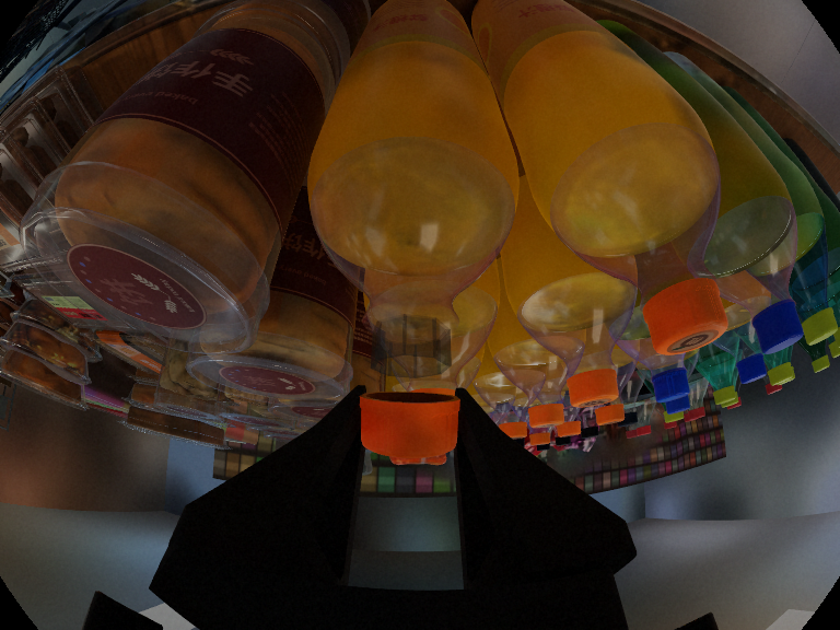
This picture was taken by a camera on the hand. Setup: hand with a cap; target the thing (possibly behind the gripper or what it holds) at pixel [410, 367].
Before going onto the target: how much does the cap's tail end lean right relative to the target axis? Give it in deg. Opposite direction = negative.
-1
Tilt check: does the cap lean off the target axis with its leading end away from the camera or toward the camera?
toward
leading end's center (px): [410, 396]
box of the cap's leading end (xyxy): [359, 391, 460, 403]
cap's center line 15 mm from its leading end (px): [408, 443]
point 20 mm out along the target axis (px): [409, 429]
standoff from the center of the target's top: 9.6 mm
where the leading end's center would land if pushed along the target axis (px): [410, 367]
